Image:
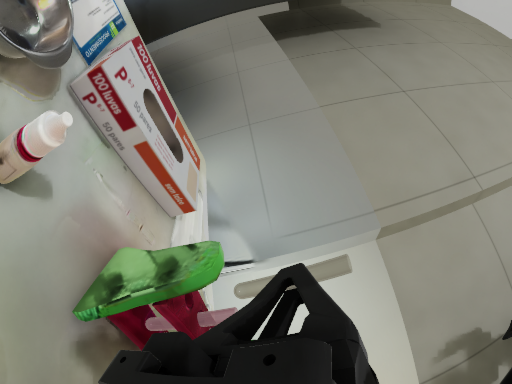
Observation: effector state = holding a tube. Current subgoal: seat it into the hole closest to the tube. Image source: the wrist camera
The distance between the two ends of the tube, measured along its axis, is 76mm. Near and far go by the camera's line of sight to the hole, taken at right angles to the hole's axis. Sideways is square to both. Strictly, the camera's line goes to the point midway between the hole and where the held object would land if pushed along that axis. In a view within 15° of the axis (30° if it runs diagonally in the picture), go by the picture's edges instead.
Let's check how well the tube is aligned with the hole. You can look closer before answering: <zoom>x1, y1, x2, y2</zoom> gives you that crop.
<zoom>180, 240, 310, 370</zoom>
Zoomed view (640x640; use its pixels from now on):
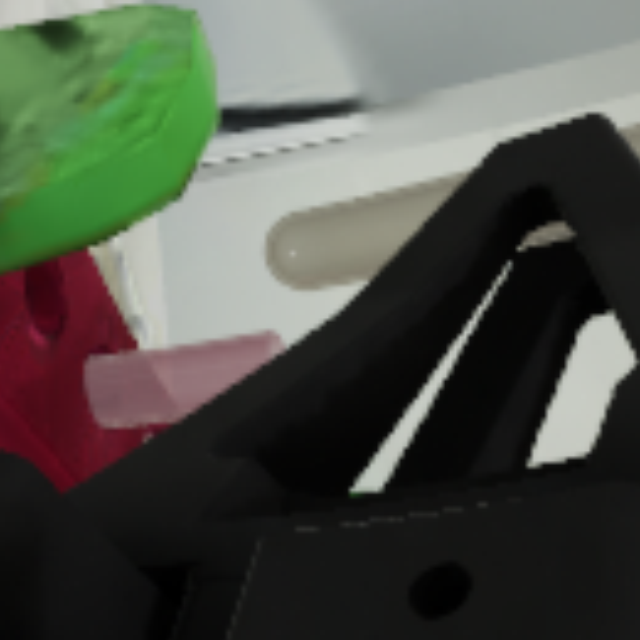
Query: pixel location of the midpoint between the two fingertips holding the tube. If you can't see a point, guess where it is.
[574, 171]
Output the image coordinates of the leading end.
[271, 257]
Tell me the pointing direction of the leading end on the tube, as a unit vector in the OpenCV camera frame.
[-0.85, 0.36, 0.39]
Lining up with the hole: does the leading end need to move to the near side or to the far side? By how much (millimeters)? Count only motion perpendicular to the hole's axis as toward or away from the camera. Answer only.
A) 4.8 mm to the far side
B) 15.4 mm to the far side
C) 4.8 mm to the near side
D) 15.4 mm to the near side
C
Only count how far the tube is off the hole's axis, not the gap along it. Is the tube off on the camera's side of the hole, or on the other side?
the other side
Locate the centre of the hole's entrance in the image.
[46, 290]
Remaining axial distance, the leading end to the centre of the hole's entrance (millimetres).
31.3 mm
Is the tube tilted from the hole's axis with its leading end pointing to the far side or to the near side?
far side
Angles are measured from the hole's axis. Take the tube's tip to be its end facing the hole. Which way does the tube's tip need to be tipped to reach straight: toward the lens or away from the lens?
Toward the lens, by 19°.
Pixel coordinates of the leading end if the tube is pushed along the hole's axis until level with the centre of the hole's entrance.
[60, 289]
